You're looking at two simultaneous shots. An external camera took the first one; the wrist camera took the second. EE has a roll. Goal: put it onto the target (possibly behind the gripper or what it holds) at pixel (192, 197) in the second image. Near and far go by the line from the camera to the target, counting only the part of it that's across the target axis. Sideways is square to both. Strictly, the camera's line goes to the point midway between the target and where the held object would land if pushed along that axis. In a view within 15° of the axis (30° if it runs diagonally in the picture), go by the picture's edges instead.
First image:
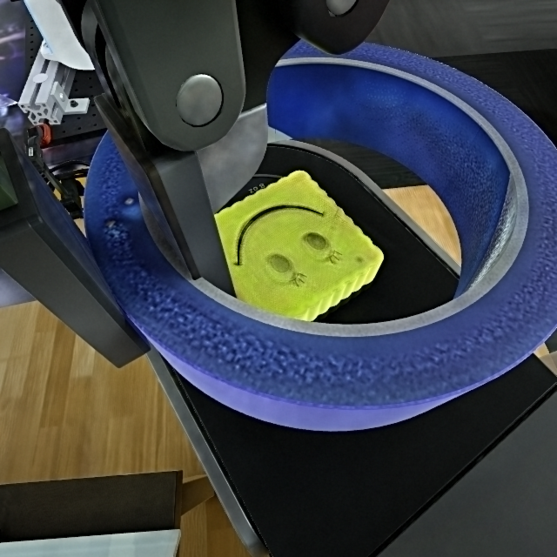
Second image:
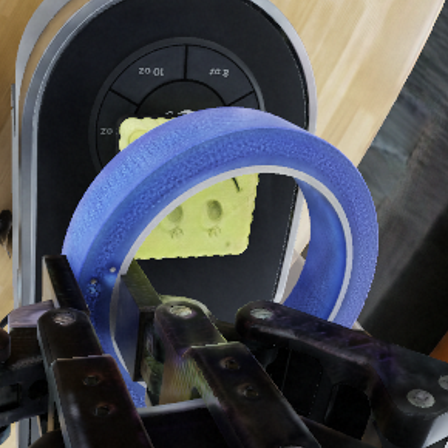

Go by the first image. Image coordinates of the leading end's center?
[317, 229]
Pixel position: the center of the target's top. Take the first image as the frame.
[285, 242]
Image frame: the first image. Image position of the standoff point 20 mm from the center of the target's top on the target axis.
[285, 205]
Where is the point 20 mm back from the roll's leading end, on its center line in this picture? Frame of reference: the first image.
[326, 174]
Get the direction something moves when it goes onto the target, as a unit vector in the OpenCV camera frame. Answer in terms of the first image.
[0.01, 0.45, 0.89]
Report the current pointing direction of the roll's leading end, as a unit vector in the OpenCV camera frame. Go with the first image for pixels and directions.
[-0.01, 0.51, 0.86]
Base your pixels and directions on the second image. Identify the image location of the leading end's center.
[211, 260]
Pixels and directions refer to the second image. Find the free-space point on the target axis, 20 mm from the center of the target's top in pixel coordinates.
[210, 221]
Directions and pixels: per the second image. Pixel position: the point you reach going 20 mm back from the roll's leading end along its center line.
[235, 289]
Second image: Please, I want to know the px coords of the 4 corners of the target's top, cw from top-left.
[127, 129], [266, 128], [247, 255], [118, 261]
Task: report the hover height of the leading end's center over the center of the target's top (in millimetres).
22.1 mm
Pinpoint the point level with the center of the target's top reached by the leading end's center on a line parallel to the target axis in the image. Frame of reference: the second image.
[192, 230]
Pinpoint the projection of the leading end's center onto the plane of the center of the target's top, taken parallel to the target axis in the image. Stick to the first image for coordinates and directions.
[311, 267]
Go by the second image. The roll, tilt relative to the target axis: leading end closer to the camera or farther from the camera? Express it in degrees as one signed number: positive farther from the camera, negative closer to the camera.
0
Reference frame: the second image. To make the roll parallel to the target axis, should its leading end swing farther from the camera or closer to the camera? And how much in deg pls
0°
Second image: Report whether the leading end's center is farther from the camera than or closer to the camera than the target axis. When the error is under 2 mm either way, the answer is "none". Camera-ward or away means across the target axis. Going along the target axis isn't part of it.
Farther
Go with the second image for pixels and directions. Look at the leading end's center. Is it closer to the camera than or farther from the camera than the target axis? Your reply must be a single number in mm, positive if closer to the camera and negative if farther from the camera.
-11.5
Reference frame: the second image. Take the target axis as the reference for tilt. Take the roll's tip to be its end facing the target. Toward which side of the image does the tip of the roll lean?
Left
